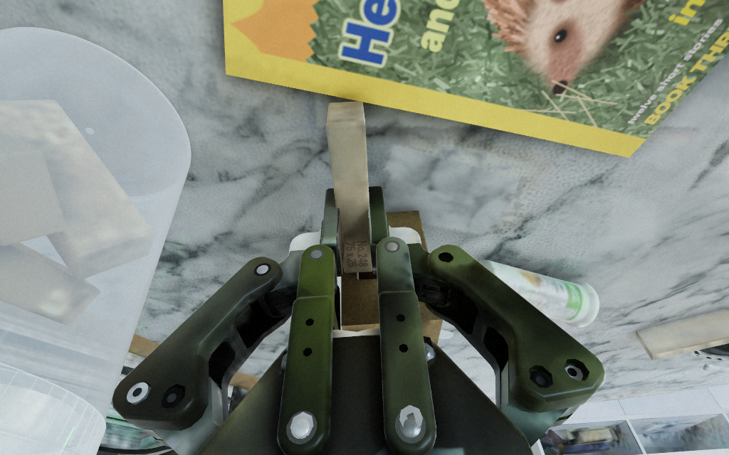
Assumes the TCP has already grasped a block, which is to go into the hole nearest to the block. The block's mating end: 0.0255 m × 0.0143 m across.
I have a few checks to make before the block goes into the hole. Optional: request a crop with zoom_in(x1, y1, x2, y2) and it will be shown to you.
zoom_in(270, 90, 510, 330)
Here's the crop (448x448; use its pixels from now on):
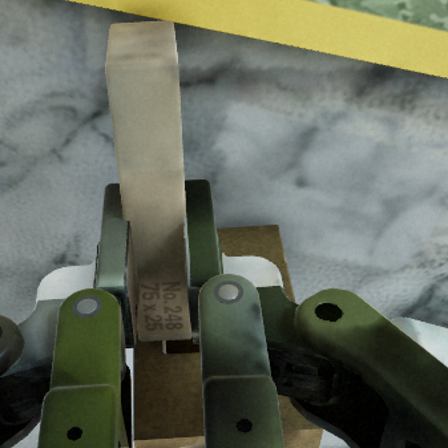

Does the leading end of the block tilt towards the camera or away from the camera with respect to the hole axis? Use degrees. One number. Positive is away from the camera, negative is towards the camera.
-8

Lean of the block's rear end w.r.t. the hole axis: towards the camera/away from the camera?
away

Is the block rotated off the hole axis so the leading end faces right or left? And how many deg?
0 deg

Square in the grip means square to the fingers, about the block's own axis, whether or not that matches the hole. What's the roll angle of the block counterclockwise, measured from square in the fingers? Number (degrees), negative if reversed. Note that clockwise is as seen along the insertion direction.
+1

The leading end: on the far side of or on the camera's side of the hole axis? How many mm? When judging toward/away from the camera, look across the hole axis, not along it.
far side, 0.4 mm

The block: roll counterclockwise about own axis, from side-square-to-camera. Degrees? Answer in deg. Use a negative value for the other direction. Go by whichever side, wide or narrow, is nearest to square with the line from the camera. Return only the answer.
-2

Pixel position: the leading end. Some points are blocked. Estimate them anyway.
[164, 309]

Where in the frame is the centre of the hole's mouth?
[189, 314]

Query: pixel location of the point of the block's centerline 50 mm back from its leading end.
[149, 150]

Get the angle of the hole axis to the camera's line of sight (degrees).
39 deg

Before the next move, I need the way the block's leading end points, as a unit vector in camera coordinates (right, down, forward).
[0.05, 0.78, 0.62]

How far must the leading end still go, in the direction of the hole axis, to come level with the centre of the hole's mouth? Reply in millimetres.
2.6 mm

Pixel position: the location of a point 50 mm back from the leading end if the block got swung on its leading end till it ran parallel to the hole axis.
[150, 166]

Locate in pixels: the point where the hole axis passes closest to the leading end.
[189, 308]

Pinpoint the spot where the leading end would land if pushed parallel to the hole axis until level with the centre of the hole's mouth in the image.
[164, 314]
